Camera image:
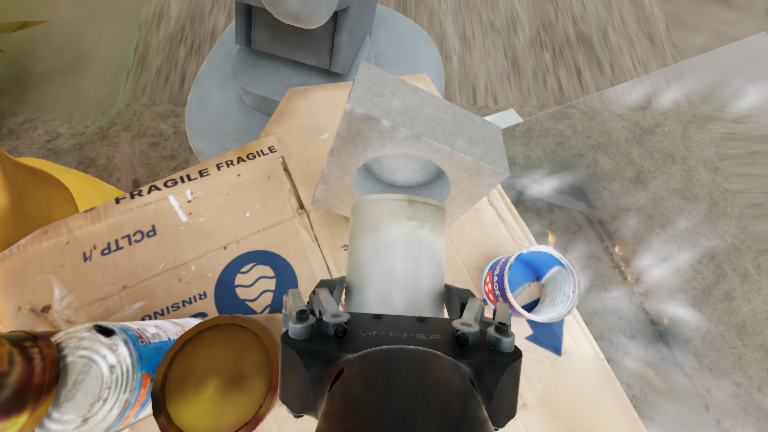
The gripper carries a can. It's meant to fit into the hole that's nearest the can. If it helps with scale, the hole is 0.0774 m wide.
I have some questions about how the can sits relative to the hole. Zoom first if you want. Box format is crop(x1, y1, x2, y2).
crop(300, 120, 530, 350)
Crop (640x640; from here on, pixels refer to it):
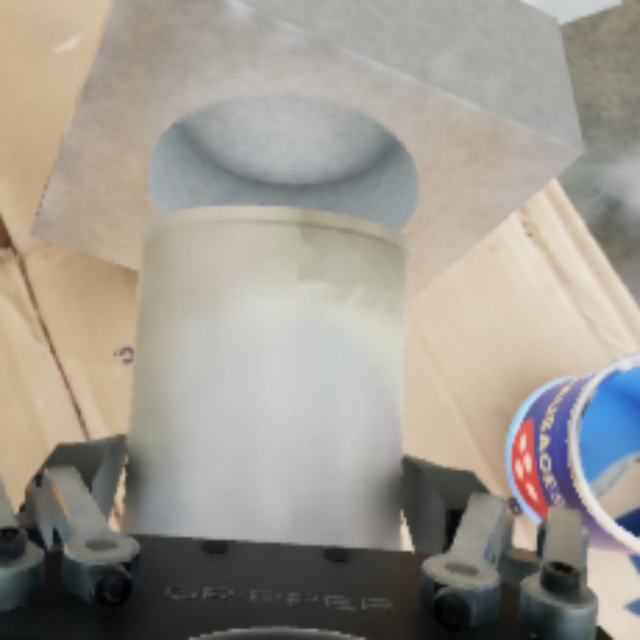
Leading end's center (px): (273, 242)
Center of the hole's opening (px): (281, 192)
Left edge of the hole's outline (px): (147, 179)
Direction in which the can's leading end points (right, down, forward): [0.07, -0.98, 0.20]
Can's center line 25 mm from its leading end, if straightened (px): (265, 316)
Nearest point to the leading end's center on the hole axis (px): (276, 235)

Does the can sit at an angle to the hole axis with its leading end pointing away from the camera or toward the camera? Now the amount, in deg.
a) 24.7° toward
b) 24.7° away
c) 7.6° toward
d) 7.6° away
a

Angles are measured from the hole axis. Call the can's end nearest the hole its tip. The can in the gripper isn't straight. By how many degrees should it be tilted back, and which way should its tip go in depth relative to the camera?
24.7°, tip away from the camera

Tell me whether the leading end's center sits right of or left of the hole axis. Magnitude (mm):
Left, 0.9 mm

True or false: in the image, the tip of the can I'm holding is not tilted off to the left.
False

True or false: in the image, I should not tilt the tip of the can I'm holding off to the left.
True

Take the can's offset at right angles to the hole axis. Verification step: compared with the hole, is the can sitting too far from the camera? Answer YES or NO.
YES
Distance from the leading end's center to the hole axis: 3.2 mm
